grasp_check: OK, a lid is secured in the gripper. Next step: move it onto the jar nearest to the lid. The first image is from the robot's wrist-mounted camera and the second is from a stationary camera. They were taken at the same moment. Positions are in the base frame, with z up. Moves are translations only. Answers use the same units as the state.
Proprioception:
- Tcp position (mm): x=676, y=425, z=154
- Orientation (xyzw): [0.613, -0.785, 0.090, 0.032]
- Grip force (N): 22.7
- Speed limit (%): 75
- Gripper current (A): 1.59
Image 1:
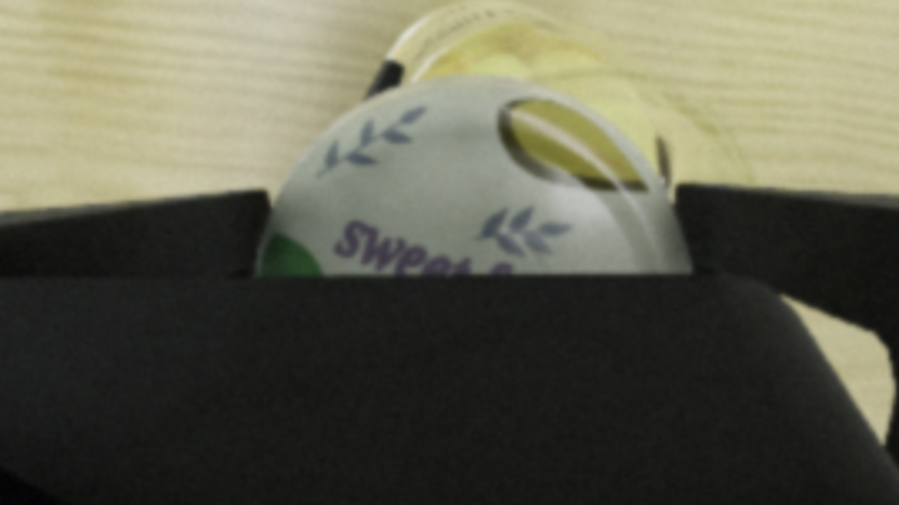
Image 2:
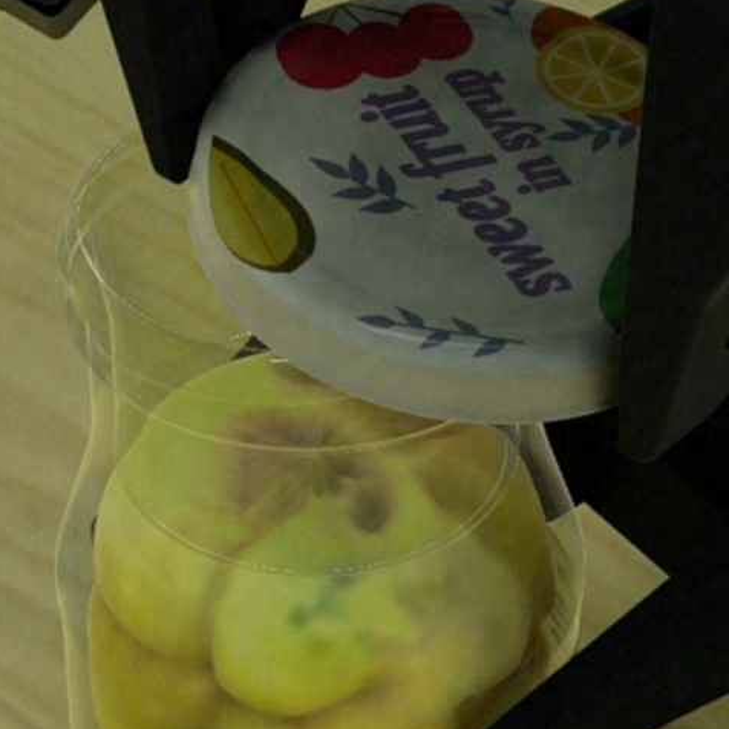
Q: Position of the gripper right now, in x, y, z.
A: x=676, y=425, z=154

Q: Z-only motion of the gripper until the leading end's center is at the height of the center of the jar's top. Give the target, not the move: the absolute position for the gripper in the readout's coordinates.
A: x=676, y=425, z=146
